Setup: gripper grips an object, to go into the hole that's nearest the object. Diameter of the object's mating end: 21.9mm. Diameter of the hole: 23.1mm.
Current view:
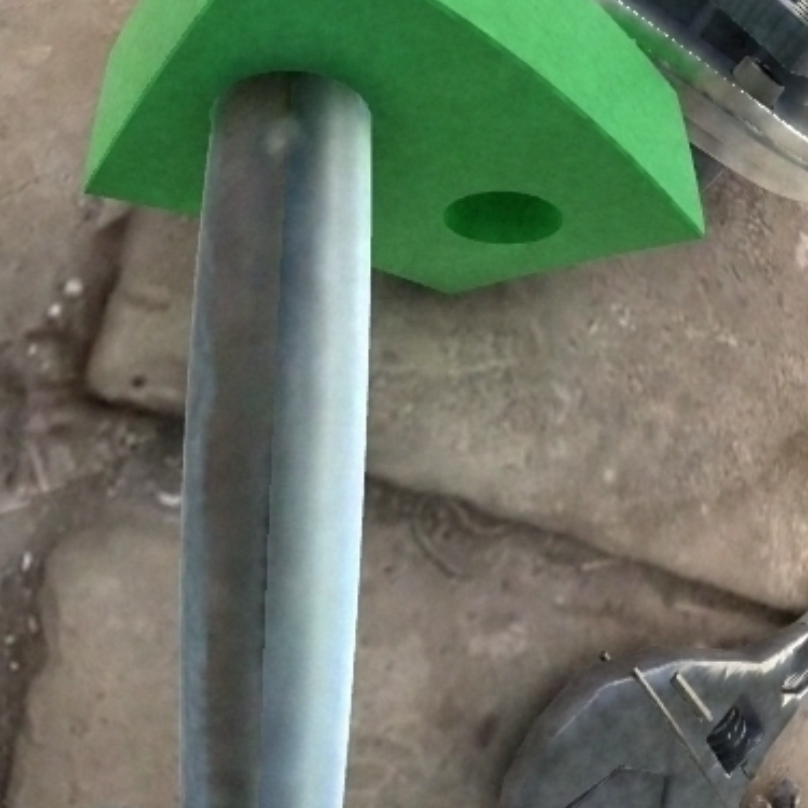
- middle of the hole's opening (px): [291, 121]
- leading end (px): [292, 114]
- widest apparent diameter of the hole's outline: 163 px
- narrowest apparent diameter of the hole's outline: 86 px
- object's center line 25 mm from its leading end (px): [286, 274]
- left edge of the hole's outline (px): [209, 119]
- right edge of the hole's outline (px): [372, 128]
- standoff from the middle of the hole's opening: 1 mm
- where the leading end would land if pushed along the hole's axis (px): [292, 111]
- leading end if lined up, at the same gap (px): [291, 125]

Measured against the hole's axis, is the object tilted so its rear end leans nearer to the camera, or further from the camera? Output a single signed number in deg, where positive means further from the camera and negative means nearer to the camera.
-1

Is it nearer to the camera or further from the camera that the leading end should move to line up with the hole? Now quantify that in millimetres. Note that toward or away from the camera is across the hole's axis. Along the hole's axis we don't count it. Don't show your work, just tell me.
3 mm further

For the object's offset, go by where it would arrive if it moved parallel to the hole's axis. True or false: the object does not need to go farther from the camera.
False

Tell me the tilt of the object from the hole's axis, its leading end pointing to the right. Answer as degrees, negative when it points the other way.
-1

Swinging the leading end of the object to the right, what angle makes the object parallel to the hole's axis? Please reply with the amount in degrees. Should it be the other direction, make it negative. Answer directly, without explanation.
1
